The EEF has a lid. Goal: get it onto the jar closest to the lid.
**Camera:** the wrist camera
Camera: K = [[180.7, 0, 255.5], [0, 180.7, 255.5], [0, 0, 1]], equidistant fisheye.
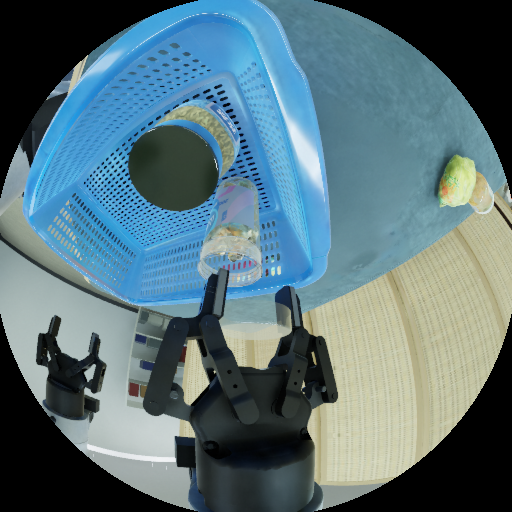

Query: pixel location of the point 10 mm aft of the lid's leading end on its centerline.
(254, 326)
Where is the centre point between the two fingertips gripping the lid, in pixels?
(254, 286)
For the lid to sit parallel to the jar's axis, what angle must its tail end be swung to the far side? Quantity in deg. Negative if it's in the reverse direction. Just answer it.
0
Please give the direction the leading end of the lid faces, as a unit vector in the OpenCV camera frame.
[0.02, -0.79, 0.61]
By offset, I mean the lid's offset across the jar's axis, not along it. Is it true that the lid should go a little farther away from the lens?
No
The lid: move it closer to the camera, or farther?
Closer
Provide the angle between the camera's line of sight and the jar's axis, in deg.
58
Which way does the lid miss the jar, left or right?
right
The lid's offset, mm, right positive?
20 mm
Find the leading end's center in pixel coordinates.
(254, 314)
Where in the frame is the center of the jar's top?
(229, 272)
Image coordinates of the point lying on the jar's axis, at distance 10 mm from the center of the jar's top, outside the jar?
(229, 282)
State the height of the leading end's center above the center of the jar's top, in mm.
35
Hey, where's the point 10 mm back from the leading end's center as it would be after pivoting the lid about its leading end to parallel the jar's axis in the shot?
(254, 326)
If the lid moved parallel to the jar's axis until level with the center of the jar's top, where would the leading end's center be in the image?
(253, 274)
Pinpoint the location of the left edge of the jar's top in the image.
(197, 270)
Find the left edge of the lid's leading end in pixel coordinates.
(218, 311)
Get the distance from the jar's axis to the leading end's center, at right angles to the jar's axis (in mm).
20
